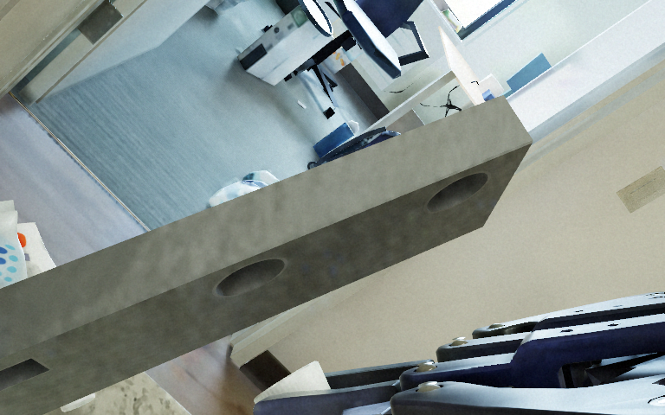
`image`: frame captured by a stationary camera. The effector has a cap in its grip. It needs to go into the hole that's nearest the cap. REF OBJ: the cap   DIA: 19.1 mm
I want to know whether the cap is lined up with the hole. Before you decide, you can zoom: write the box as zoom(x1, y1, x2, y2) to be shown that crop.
zoom(180, 195, 400, 415)
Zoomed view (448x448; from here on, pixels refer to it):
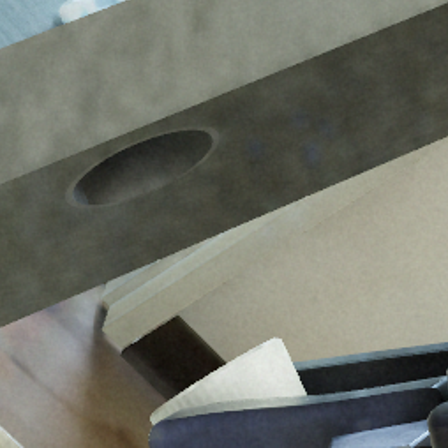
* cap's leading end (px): [214, 375]
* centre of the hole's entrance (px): [143, 168]
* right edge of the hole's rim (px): [212, 138]
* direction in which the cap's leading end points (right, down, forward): [-0.52, -0.83, 0.22]
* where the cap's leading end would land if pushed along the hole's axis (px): [130, 178]
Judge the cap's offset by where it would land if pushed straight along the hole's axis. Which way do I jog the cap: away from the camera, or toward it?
toward
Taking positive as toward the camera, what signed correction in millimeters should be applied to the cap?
+2 mm
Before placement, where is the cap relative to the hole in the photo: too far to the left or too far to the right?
It's too far to the left.
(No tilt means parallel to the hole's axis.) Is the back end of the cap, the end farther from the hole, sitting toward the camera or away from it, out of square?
Away from it
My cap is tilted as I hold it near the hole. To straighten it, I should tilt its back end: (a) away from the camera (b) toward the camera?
b
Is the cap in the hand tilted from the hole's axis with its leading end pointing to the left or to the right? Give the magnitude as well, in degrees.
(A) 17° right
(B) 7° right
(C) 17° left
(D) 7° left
D
